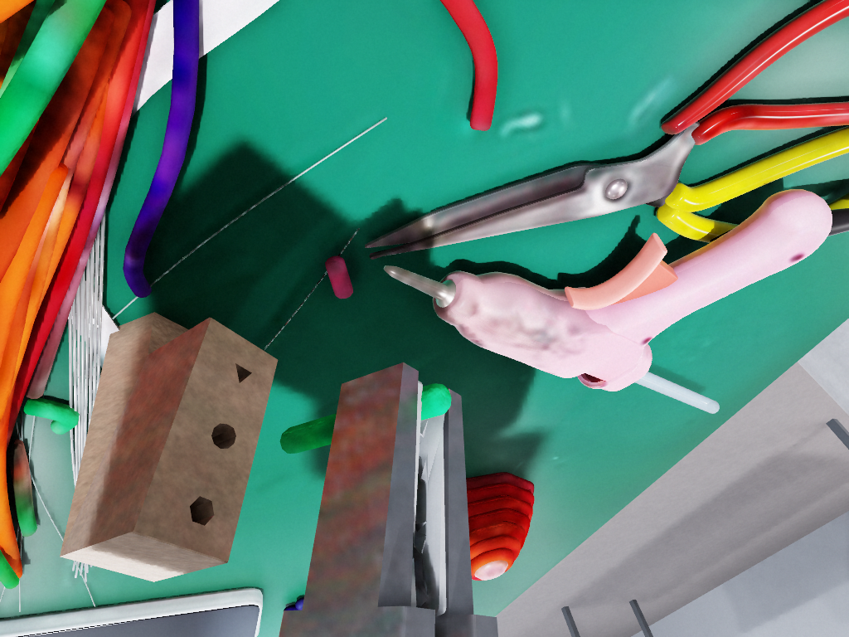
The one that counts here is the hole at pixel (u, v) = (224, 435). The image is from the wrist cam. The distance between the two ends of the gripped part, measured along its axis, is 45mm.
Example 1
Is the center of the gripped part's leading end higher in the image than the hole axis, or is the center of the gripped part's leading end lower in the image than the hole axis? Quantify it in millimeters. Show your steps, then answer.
Leading end at (288, 441), hole at (224, 435)
Gap along the axis ≈ 26.5 mm
Pushed straight in, it lands at (217, 469)
Its miss has a component of 28.5 px down in the image
Scale that way ≈ 3.89 px/mm
Offset = 28.5 / 3.89 = 7.3 mm
Answer: lower, 7.3 mm

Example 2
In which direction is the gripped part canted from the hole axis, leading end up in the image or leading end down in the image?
up

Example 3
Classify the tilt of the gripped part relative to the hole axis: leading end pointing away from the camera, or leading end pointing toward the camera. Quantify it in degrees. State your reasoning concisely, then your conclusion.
If it were straight, the gripped part would be seen about 44° from end-on
It's seen about 41° from end-on
Its tail end leans 44 - 41 = 3° toward the camera, so its leading end points away from the camera
Answer: away, 3°

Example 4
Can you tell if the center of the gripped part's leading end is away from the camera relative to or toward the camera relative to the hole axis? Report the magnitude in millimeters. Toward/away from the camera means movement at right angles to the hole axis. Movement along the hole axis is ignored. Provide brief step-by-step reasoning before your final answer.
Leading end at (288, 441), hole at (224, 435)
Gap along the axis ≈ 26.5 mm
Pushed straight in, it lands at (217, 469)
Its miss has a component of 18.3 px toward the camera
Scale that way ≈ 3.33 px/mm
Offset = 18.3 / 3.33 = 5.5 mm
Answer: toward, 5.5 mm
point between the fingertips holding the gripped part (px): (402, 394)
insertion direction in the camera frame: [-0.80, 0.37, 0.48]
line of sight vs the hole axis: 39°
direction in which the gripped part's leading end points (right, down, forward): [-0.79, 0.31, 0.54]
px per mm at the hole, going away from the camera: 3.2
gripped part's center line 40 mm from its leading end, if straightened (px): (426, 387)
